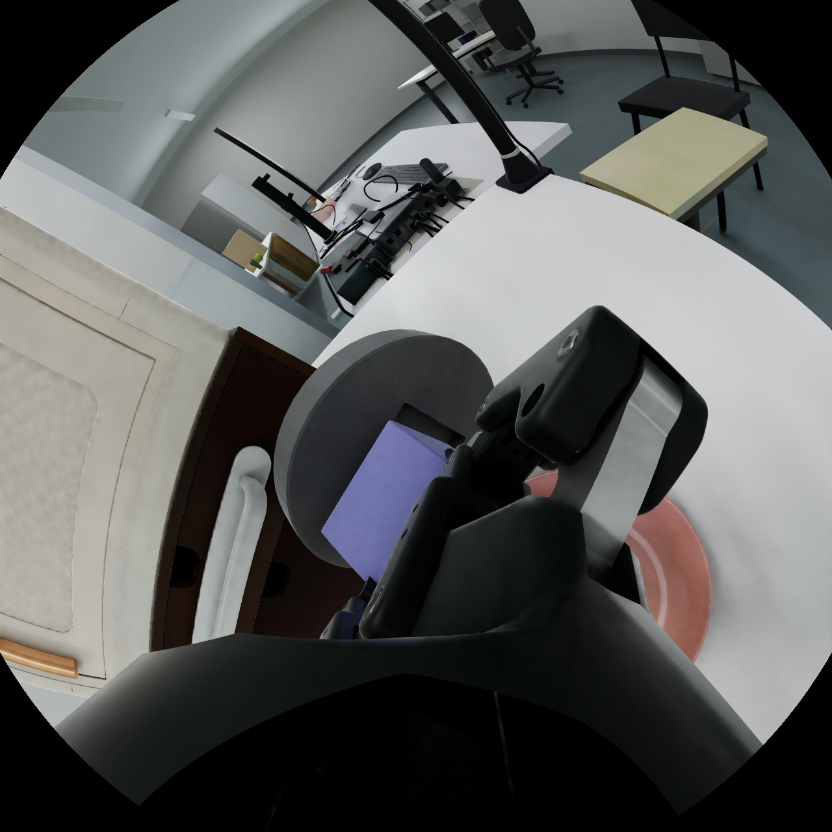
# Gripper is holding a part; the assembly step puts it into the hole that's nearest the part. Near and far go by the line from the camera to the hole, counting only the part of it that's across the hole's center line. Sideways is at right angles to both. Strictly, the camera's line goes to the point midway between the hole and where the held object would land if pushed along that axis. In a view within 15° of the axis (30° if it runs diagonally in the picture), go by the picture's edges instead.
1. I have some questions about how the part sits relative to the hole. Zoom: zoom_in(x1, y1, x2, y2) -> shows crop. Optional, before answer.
zoom_in(130, 220, 550, 640)
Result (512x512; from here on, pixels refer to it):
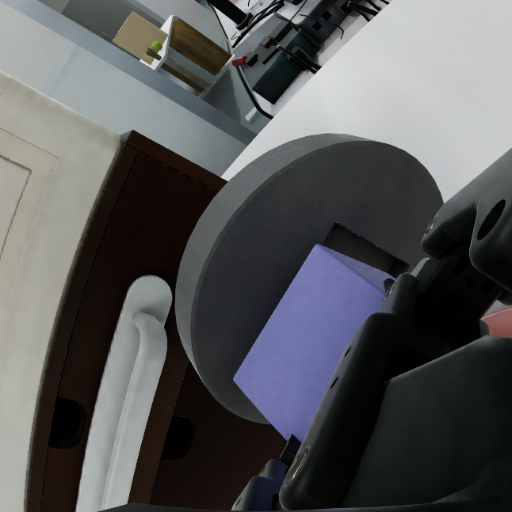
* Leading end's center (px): (317, 321)
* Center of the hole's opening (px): (345, 301)
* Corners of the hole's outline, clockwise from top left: (335, 221), (410, 265), (354, 362), (267, 344)
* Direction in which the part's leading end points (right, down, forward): [-0.70, -0.48, 0.52]
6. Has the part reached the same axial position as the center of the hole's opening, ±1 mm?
No
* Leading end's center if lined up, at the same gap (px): (366, 316)
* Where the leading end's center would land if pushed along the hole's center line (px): (297, 304)
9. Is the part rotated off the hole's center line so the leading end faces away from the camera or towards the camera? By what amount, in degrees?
Towards, 14°
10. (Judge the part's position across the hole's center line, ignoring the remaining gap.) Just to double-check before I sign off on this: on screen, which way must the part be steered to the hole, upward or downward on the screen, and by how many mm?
Upward, 14 mm
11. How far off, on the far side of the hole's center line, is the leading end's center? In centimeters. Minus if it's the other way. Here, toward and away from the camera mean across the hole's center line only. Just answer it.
-2.4
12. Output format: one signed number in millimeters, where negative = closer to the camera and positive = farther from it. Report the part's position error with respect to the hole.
-24
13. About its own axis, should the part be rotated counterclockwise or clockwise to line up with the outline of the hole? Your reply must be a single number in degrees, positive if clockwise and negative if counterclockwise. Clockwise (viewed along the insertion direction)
1
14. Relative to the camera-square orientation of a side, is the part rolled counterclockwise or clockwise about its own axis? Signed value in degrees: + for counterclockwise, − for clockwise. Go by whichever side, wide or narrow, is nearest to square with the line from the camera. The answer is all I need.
18
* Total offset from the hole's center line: 2.8 cm
